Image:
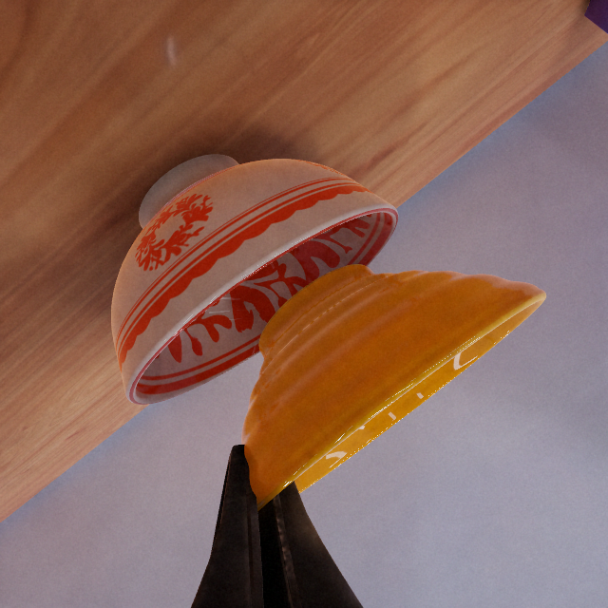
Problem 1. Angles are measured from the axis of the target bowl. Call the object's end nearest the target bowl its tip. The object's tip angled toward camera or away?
away
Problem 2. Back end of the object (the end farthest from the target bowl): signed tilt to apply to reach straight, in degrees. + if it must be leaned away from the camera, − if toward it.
12.3°
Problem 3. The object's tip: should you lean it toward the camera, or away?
toward
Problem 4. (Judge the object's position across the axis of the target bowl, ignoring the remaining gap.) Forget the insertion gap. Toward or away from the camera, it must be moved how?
Toward the camera
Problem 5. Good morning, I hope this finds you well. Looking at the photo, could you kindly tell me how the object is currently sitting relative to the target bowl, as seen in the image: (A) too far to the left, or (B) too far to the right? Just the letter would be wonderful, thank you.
B
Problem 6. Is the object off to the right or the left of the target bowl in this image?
The right
